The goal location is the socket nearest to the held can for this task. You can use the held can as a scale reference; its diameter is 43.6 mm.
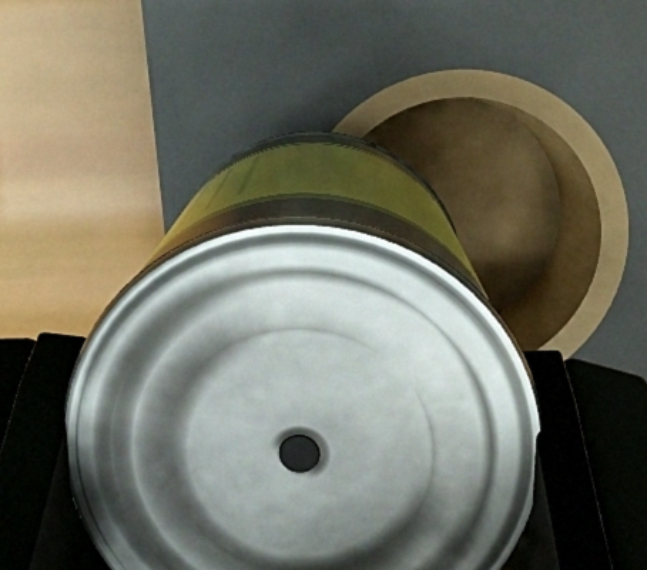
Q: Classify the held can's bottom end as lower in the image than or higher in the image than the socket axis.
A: lower
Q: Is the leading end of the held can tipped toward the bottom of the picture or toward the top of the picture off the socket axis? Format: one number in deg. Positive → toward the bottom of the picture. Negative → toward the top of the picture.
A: -5
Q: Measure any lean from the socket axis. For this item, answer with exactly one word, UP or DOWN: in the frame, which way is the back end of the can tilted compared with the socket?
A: DOWN
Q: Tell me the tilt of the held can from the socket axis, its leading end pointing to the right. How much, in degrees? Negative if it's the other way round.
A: -1
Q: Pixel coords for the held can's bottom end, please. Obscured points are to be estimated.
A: (313, 276)
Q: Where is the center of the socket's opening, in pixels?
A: (458, 239)
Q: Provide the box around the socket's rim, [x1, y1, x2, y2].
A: [318, 98, 601, 373]
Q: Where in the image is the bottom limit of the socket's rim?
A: (452, 374)
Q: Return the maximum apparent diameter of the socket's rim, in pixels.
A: 285 px
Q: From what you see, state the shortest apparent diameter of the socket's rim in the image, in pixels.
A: 274 px
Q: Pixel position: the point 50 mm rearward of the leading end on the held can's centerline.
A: (302, 409)
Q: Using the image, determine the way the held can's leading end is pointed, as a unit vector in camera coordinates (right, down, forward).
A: [0.06, -0.28, 0.96]
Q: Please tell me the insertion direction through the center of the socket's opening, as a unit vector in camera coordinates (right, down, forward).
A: [0.07, -0.20, 0.98]
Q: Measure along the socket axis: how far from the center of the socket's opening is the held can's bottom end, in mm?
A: Can't tell exactly when looking along the axis: about 0 to 17 mm. A side view would settle it.
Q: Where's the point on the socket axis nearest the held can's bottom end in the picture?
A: (469, 255)
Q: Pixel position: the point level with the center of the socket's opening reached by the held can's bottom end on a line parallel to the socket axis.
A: (316, 259)
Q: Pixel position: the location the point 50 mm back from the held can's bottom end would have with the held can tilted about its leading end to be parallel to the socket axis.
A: (298, 372)
